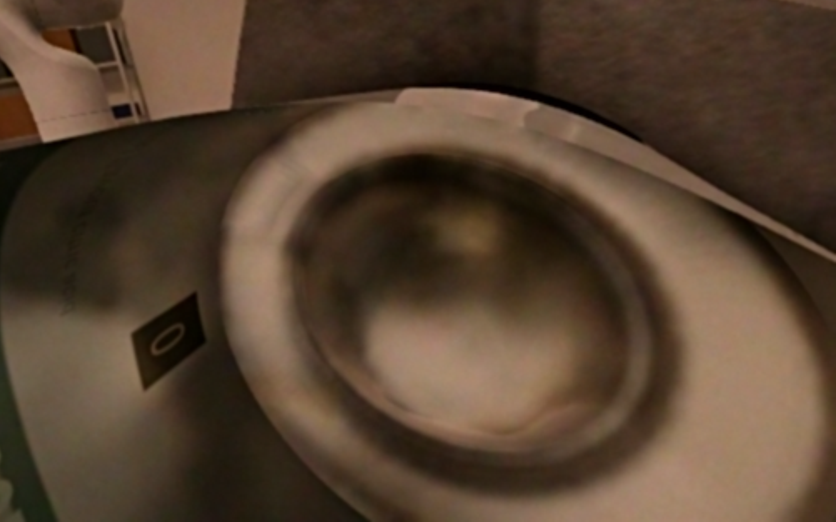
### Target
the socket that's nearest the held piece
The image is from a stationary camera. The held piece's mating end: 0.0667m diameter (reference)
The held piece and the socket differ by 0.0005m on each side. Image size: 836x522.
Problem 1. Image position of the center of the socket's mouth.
[439, 285]

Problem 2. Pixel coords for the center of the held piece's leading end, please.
[426, 313]

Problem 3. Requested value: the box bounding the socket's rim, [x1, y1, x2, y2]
[279, 84, 735, 447]

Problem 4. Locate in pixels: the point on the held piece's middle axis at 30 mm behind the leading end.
[339, 506]

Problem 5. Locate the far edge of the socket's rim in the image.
[395, 405]

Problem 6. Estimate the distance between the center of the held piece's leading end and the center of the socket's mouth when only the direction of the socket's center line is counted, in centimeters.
0.90 cm

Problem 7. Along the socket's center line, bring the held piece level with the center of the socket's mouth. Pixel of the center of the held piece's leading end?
[438, 281]

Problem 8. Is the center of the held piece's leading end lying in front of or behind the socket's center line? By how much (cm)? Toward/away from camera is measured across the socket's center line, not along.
In front, 0.05 cm

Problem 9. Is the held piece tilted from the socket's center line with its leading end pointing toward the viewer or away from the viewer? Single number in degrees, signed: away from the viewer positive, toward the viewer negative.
+5

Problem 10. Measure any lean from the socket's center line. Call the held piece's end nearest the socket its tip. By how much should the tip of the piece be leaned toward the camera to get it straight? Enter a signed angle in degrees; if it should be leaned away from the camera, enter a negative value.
5°

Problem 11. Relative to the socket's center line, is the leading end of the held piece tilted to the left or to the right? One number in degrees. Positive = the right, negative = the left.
+2

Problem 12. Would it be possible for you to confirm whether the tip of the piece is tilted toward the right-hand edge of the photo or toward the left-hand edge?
It is tilted toward the right-hand edge.
